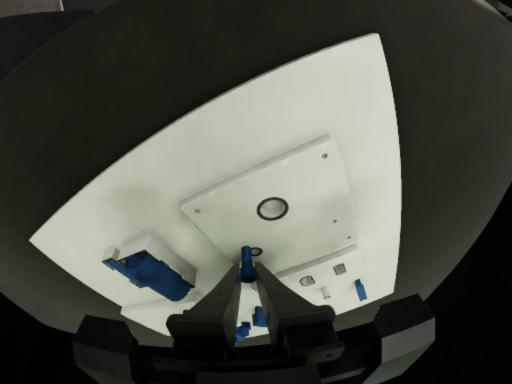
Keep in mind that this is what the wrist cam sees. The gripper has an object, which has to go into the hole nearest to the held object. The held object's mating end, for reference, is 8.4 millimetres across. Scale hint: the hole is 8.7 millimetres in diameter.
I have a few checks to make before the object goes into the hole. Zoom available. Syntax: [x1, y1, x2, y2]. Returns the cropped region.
[200, 200, 300, 300]
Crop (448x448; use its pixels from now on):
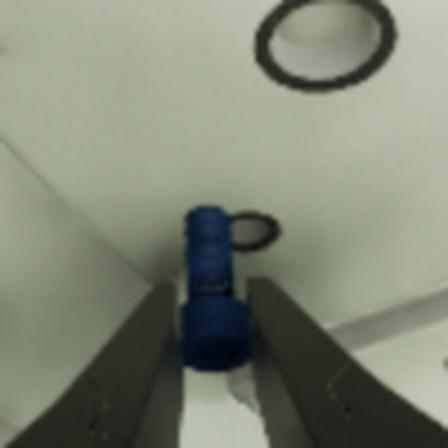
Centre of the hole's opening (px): [246, 233]
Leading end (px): [207, 218]
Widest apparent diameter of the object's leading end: 46 px
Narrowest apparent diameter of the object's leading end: 28 px
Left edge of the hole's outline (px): [222, 234]
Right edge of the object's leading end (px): [230, 216]
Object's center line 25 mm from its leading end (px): [215, 336]
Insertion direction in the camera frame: [-0.08, -0.63, 0.78]
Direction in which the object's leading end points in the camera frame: [-0.08, -0.61, 0.79]
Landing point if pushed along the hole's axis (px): [207, 215]
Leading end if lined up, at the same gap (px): [246, 236]

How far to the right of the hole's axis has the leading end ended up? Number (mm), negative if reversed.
-6.8

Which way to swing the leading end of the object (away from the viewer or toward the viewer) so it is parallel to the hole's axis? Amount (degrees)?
Toward, 1°

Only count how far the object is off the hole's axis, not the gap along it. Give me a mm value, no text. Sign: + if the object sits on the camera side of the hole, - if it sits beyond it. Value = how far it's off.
6.3

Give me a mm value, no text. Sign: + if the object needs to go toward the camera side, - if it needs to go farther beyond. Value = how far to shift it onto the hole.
-6.3
